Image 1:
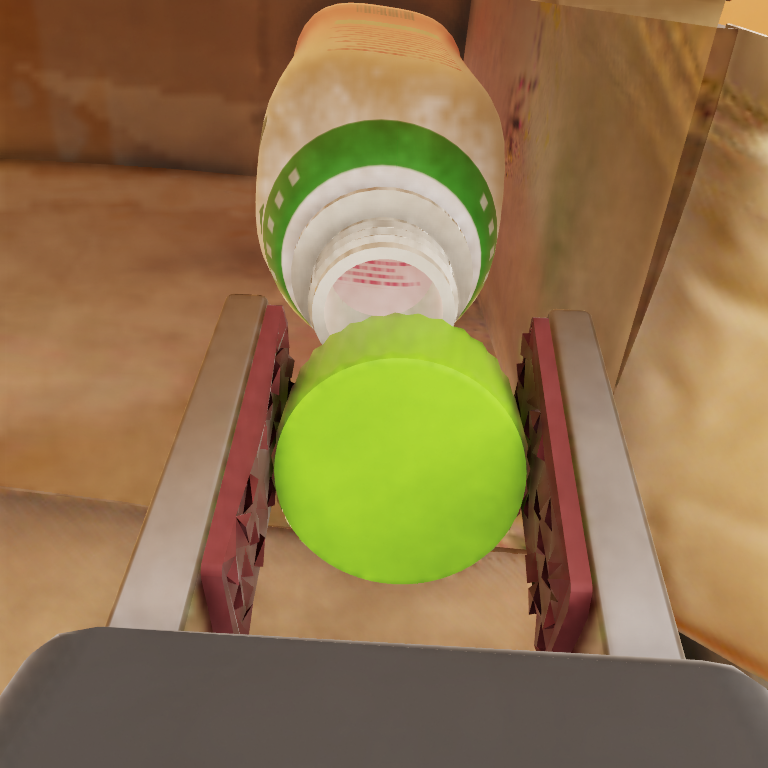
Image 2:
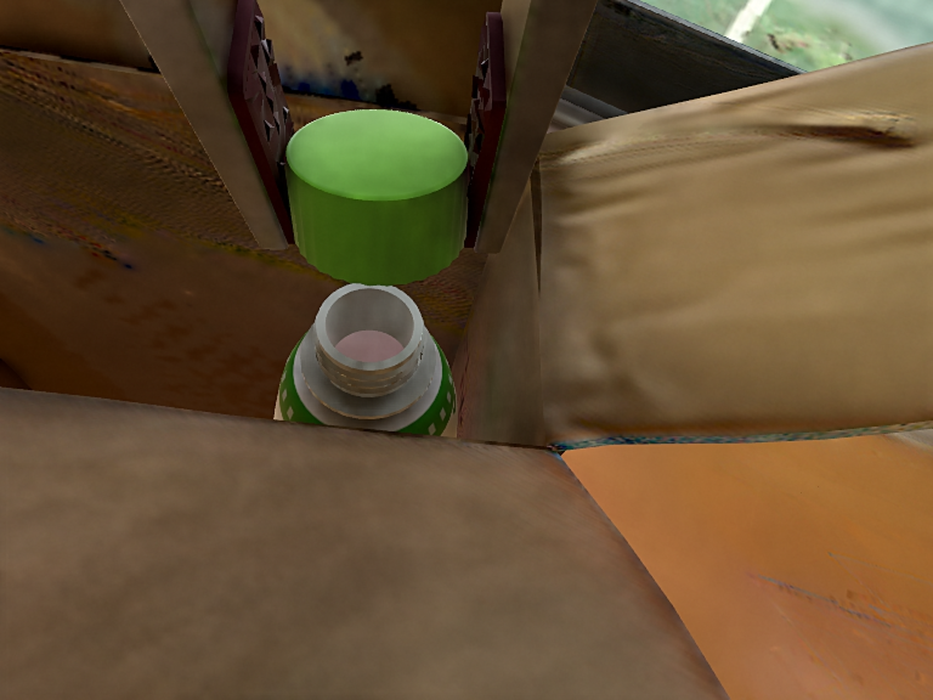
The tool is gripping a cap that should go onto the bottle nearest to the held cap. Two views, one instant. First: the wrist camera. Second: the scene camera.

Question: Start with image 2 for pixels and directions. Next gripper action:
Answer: Swing the cap's back end 3° right and 12° to the near side, pivoting on its leading end. Shift the cap 0.18 cm left. Then push it straight on.
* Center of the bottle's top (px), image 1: (383, 314)
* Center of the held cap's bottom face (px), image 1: (401, 423)
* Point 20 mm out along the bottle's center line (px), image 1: (386, 375)
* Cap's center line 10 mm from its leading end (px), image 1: (400, 455)
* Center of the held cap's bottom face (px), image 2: (381, 230)
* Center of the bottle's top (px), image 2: (370, 323)
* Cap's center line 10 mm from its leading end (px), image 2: (379, 182)
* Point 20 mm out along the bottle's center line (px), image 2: (371, 271)
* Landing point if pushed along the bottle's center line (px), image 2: (377, 324)
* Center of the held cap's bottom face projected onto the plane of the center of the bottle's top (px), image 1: (394, 314)
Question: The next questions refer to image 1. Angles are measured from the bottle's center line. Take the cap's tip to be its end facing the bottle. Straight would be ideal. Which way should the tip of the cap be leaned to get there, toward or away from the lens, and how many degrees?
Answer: Toward the lens, 12°
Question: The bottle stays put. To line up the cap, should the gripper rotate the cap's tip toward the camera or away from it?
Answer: Rotate the tip 12° toward the camera.
